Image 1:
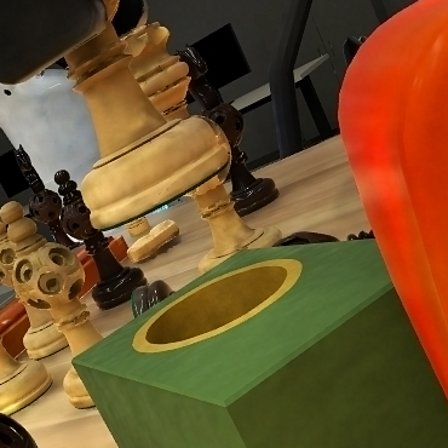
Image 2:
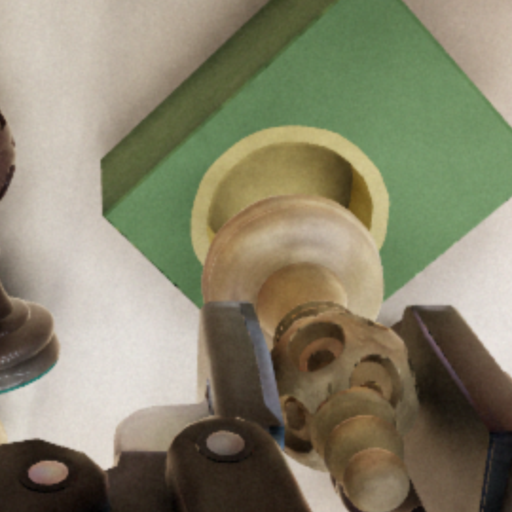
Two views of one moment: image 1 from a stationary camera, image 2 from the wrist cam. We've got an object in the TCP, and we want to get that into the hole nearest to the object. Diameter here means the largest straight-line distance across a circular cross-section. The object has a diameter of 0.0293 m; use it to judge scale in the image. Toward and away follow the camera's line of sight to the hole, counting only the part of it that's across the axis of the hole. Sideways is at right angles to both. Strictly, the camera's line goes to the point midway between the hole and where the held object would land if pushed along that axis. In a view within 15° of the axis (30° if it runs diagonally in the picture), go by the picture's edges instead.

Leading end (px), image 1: x=162, y=196
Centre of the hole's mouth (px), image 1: x=214, y=303
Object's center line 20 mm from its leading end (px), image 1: x=114, y=101
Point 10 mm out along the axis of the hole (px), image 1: x=192, y=259
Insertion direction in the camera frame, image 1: [0.47, 0.85, 0.24]
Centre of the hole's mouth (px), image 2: x=289, y=220
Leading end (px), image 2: x=289, y=274
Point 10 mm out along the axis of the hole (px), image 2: x=298, y=240
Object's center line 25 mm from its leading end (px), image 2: x=315, y=340
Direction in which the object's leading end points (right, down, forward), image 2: [0.00, -0.40, 0.91]
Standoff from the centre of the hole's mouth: 23.1 mm
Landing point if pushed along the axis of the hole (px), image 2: x=269, y=226
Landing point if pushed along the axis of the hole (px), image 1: x=212, y=299
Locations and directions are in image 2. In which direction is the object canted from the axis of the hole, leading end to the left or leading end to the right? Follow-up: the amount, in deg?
0°
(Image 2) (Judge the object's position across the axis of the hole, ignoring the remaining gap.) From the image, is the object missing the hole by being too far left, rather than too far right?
Yes
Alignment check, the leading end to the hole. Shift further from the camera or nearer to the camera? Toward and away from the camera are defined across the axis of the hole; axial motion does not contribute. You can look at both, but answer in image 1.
Nearer
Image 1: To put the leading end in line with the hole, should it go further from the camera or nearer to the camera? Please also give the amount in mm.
3.8 mm nearer
